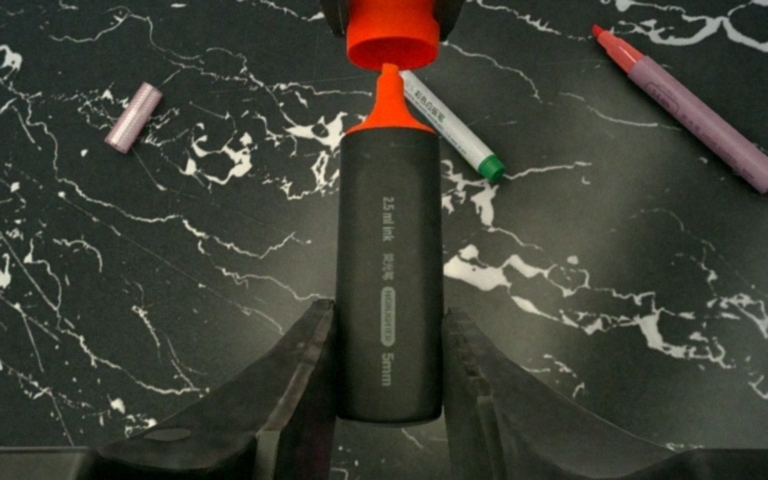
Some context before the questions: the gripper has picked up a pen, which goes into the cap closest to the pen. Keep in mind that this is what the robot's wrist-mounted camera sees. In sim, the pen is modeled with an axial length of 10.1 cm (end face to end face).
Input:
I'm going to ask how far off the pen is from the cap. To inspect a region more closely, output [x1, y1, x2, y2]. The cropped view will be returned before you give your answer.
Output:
[280, 0, 450, 170]
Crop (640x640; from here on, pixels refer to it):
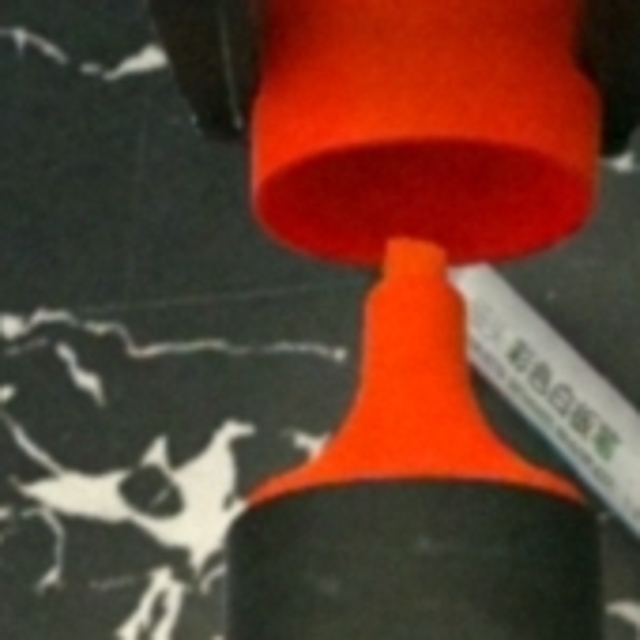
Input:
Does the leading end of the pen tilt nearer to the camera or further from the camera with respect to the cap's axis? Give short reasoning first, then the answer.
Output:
If it were straight, the pen would be seen about 55° from end-on
It's seen about 51° from end-on
Its tail end leans 55 - 51 = 4° nearer to the camera, so its leading end points further from the camera
Answer: further
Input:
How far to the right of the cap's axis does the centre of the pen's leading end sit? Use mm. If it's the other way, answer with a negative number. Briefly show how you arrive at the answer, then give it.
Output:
Leading end at (415, 238), cap at (423, 206)
Gap along the axis ≈ 2.8 mm
Pushed straight in, it lands at (416, 207)
Its miss has a component of 7.1 px to the left
Scale that way ≈ 12.88 px/mm
Offset = 7.1 / 12.88 = 0.6 mm
Answer: -0.6
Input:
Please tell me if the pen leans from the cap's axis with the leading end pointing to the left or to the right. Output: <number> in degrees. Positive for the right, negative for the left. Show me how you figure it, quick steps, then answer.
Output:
Leading end at (415, 238)
30 mm back along its center line: (413, 572)
If it were straight, that would be at (406, 587)
The difference has a component of 7.1 px to the right
At about 13.79 px/mm, that's 7.1 / 13.79 = 0.5 mm
Its tail end leans asin(0.5 / 30) = 1° that way, so its leading end points to the left
Answer: -1
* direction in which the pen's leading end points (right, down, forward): [0.01, -0.92, 0.39]
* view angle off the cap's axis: 54 degrees
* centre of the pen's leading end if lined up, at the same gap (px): (423, 237)
